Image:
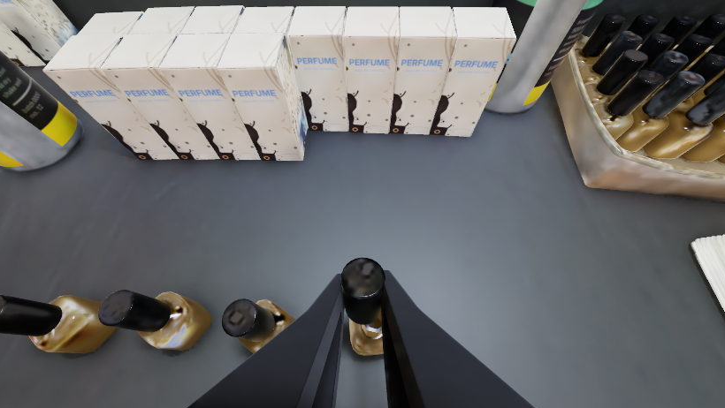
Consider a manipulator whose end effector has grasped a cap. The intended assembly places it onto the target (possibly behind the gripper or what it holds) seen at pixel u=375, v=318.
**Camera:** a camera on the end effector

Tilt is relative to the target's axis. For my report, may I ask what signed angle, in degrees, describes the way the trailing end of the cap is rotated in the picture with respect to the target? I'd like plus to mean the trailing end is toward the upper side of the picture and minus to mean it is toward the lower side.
+9°
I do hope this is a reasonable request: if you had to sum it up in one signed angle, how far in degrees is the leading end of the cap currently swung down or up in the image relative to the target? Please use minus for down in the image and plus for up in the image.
-9°
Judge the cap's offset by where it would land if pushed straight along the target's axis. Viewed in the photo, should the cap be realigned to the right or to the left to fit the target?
Right
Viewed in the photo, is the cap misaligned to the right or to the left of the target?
Left
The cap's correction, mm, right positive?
5.1 mm
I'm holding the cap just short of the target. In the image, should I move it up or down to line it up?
down
